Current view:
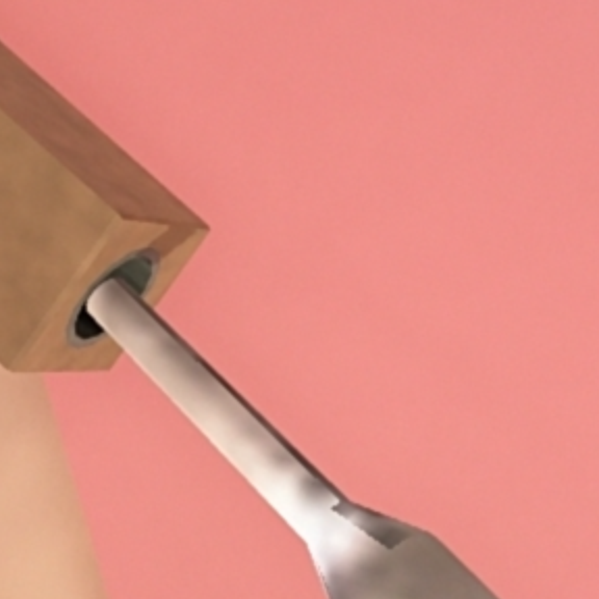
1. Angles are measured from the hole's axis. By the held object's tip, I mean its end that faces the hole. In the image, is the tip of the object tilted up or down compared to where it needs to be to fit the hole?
up
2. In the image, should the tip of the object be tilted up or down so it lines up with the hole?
down
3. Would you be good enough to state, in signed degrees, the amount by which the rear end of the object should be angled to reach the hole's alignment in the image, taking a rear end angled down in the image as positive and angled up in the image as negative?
-4°
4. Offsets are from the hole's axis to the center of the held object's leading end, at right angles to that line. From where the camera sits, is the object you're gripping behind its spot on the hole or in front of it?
In front
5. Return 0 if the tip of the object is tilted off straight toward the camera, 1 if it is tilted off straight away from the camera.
1
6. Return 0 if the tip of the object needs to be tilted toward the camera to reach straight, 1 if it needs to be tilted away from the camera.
0
